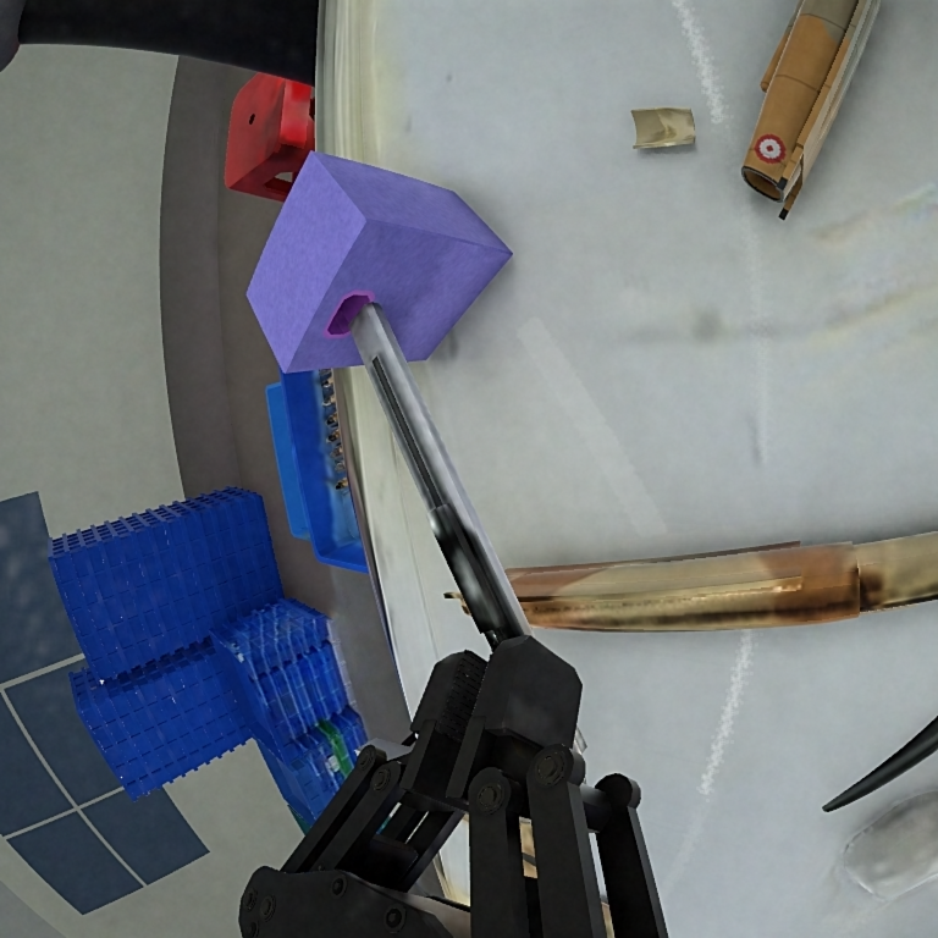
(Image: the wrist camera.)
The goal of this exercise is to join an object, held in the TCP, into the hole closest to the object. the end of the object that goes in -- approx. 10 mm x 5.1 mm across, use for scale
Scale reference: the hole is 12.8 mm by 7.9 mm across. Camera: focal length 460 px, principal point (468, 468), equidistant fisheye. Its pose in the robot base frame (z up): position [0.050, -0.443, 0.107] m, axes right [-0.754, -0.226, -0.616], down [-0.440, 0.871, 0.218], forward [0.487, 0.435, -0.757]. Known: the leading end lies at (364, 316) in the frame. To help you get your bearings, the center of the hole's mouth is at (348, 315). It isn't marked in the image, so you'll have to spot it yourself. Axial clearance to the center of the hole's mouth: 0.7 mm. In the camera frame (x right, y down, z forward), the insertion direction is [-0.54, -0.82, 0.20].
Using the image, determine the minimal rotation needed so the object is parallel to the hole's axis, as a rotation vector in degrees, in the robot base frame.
[-2, -4, 6]

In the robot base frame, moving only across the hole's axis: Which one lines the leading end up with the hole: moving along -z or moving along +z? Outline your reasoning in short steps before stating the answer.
Move right ≈ -3.1 mm, along [-0.38, -0.65, -0.65]
Move farther from the camera ≈ -3.0 mm, along [0.33, 0.57, -0.76]
z: -3.1 × -0.65 + -3.0 × -0.76 = 4.3 mm
Answer: +z

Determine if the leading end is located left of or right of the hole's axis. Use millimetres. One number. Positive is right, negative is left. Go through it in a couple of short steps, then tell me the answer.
Leading end at (364, 316), hole at (348, 315)
Gap along the axis ≈ 0.7 mm
Pushed straight in, it lands at (363, 314)
Its miss has a component of 12.9 px right
Scale that way ≈ 4.19 px/mm
Offset = 12.9 / 4.19 = 3.1 mm
Answer: 3.1

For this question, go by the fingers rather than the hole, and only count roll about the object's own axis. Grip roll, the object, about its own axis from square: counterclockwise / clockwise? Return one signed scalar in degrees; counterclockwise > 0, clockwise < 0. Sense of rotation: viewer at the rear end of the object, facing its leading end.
-1

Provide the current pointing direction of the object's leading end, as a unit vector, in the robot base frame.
[0.80, -0.59, -0.08]

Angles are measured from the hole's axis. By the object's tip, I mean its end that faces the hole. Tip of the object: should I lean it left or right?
Left.

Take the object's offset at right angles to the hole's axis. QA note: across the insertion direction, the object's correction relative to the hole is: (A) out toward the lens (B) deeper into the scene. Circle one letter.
A
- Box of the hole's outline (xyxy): [327, 294, 370, 334]
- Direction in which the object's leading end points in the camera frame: [-0.42, -0.89, 0.19]
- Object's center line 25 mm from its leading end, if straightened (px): (415, 394)
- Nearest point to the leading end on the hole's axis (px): (349, 317)
